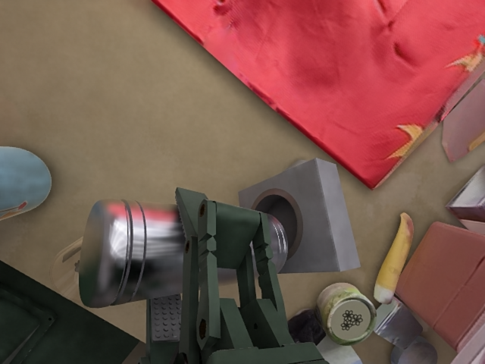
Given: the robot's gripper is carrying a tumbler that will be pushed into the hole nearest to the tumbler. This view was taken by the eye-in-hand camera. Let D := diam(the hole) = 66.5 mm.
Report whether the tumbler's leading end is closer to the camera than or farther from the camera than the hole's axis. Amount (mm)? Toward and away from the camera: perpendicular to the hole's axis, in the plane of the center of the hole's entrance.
Closer, 5.0 mm
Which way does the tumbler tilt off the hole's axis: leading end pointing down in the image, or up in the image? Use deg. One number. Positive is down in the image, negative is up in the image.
1.2
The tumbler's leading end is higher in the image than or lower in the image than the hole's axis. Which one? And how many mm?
Lower, 20.1 mm
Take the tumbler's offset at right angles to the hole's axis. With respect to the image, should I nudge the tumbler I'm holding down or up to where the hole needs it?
up
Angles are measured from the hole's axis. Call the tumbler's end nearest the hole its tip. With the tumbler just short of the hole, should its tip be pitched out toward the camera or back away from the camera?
Out toward the camera
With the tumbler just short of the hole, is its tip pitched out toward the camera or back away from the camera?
Back away from the camera
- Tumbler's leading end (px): (264, 244)
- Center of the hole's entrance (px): (272, 224)
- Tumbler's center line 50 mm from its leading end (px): (225, 245)
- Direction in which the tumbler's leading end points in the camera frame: [0.74, 0.15, 0.66]
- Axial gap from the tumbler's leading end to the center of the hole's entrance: 19.2 mm
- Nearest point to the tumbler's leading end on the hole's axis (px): (259, 224)
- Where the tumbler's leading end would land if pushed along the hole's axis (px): (276, 243)
